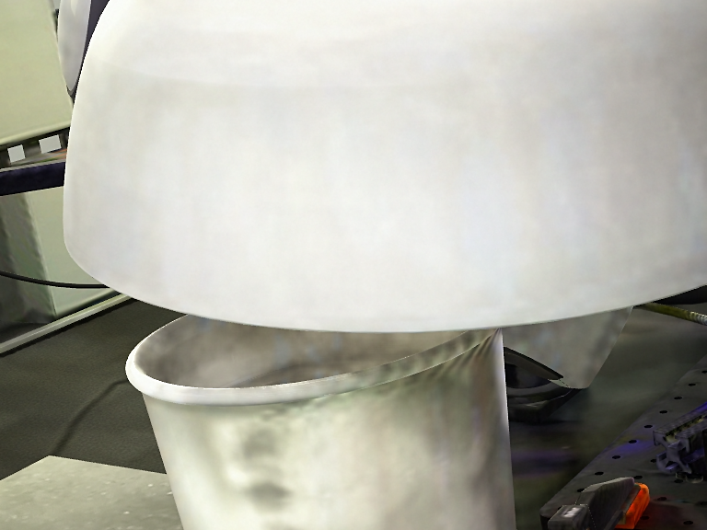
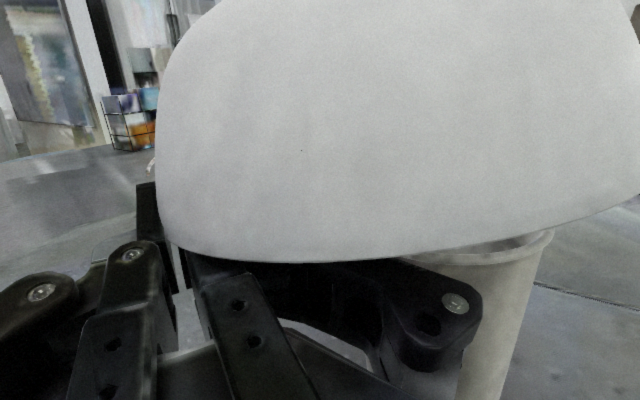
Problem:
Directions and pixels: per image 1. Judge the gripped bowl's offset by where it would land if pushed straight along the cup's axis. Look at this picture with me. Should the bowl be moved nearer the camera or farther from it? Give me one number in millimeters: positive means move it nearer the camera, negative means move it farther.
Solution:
+9.1 mm
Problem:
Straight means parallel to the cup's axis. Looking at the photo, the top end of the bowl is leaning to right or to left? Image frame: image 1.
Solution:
right
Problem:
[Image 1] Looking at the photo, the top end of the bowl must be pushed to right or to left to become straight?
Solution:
left
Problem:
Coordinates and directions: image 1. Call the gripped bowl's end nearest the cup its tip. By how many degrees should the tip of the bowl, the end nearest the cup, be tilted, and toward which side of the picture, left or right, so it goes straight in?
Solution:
6° to the right
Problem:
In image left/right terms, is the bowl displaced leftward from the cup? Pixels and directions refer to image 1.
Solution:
No
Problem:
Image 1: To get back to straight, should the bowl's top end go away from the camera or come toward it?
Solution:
Away
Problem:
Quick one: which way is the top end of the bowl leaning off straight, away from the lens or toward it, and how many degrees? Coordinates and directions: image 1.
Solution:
Toward the lens, 6°
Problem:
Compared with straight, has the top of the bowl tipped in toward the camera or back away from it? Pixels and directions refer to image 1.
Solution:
It has tipped 6 degrees in toward the camera.
